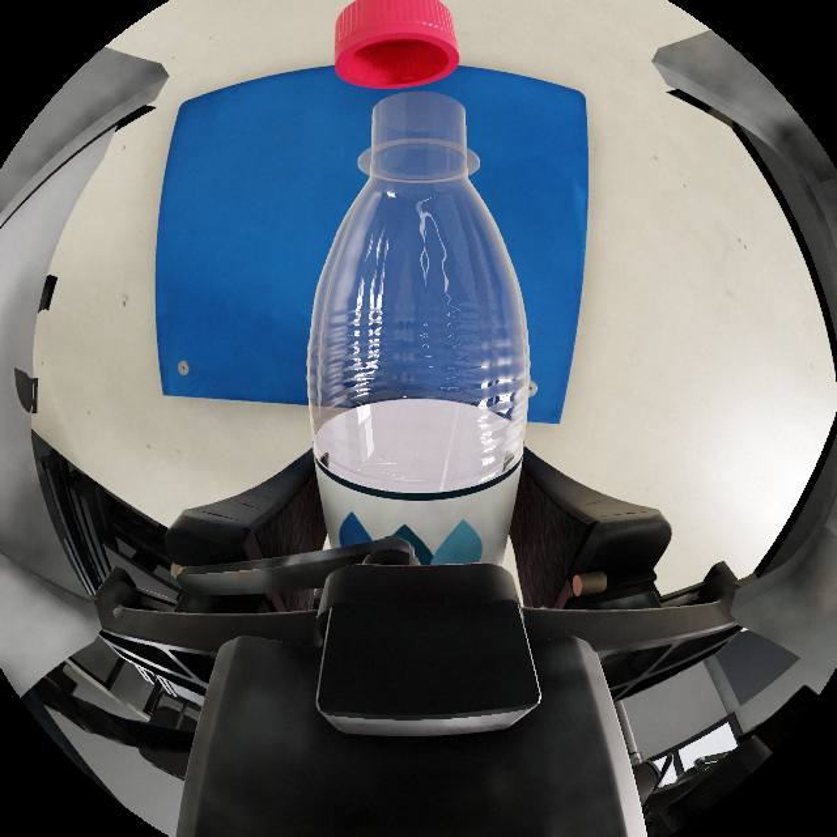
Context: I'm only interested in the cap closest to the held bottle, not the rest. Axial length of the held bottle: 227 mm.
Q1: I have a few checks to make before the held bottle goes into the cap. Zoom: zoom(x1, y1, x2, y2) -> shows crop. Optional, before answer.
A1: zoom(110, 0, 620, 510)
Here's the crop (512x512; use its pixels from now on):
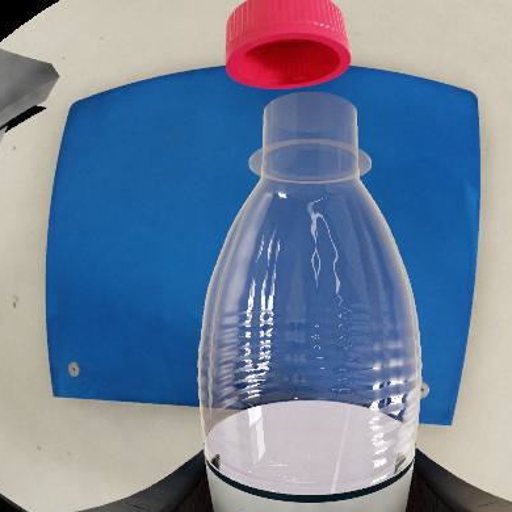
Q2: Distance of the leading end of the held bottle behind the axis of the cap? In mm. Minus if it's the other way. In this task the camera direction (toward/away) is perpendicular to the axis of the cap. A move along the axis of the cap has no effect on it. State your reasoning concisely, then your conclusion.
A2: Leading end at (310, 113), cap at (288, 64)
Gap along the axis ≈ 12.9 mm
Pushed straight in, it lands at (307, 77)
Its miss has a component of 15.1 px away from the viewer
Scale that way ≈ 1.61 px/mm
Offset = 15.1 / 1.61 = 9.4 mm
=> 9.4
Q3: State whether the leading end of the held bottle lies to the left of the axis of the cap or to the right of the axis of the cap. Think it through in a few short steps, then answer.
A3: Leading end at (310, 113), cap at (288, 64)
Gap along the axis ≈ 12.9 mm
Pushed straight in, it lands at (307, 77)
Its miss has a component of 17.1 px to the right
Scale that way ≈ 3.79 px/mm
Offset = 17.1 / 3.79 = 4.5 mm
=> Right
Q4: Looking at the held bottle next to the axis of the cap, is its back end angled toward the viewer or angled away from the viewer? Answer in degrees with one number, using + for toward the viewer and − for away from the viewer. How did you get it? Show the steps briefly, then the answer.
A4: If it were straight, the held bottle would be seen about 67° from end-on
It's seen about 60° from end-on
Its back end leans 67 - 60 = 7° toward the viewer, so its leading end points away from the viewer
=> 7
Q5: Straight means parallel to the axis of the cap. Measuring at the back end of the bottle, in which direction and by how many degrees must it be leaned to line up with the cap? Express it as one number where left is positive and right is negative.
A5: -4°
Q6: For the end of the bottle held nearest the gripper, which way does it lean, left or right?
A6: left
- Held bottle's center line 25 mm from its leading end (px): (310, 191)
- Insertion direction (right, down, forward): [-0.07, -0.88, -0.48]
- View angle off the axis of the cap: 58°
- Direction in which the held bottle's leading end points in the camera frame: [0.00, -0.93, -0.38]
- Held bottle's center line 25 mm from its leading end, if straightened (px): (316, 193)
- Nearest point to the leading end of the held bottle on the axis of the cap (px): (291, 102)
